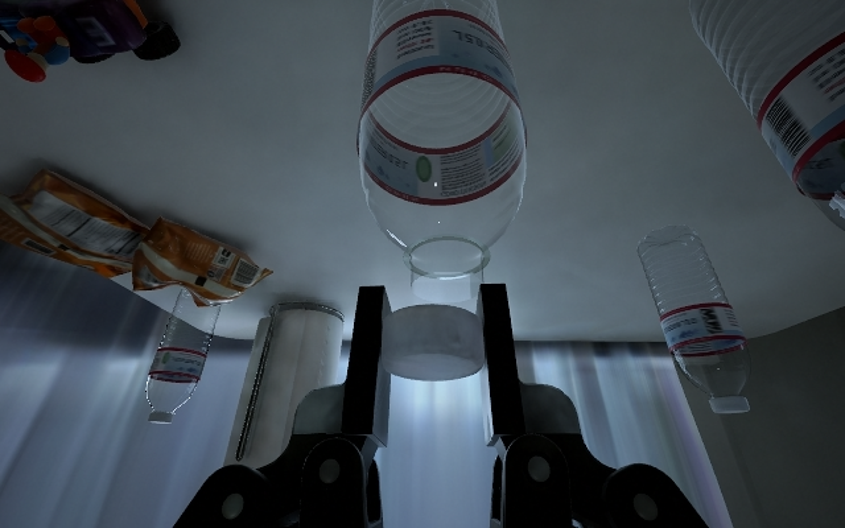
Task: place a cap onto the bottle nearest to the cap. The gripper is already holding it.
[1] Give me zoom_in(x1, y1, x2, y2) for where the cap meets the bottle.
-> zoom_in(330, 200, 550, 420)
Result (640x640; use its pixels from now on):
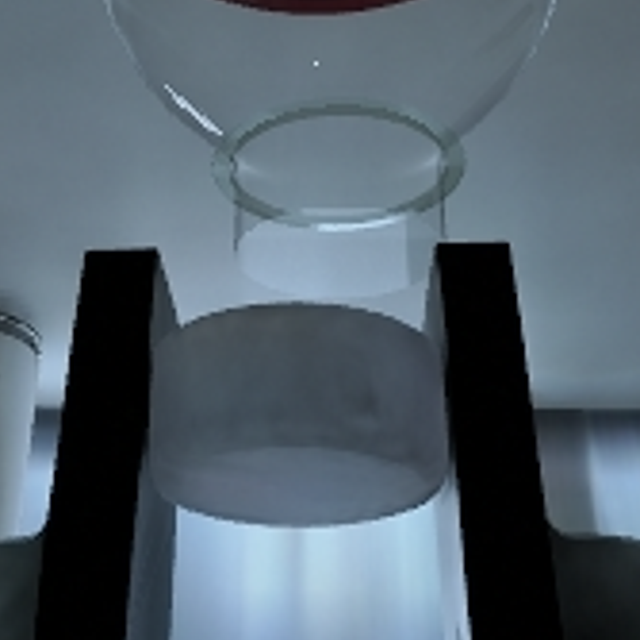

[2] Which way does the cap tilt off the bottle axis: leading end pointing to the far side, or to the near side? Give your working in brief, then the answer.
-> Leading end at (296, 367)
10 mm back along its center line: (296, 471)
If it were straight, that would be at (296, 473)
The difference has a component of 2.0 px to the near side
At about 2.77 px/mm, that's 2.0 / 2.77 = 0.7 mm
Its rear end leans asin(0.7 / 10) = 4° that way, so its leading end points to the far side
Answer: far side

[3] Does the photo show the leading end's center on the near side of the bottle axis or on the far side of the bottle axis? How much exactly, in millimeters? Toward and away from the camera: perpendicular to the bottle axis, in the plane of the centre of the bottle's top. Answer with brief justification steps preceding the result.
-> Leading end at (296, 367), bottle at (339, 256)
Gap along the axis ≈ 13.8 mm
Pushed straight on, it lands at (296, 238)
Its miss has a component of 18.9 px to the near side
Scale that way ≈ 4.23 px/mm
Offset = 18.9 / 4.23 = 4.5 mm
Answer: 4.5 mm to the near side

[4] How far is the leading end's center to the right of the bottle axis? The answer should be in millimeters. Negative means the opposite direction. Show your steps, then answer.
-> Leading end at (296, 367), bottle at (339, 256)
Gap along the axis ≈ 13.8 mm
Pushed straight on, it lands at (296, 238)
Its miss has a component of 43.7 px left
Scale that way ≈ 9.62 px/mm
Offset = 43.7 / 9.62 = 4.5 mm
Answer: -4.5
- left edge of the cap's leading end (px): (149, 368)
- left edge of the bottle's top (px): (233, 257)
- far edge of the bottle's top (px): (338, 299)
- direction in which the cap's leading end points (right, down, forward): [0.02, -0.83, 0.55]
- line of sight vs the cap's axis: 67 deg
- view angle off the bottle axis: 65 deg
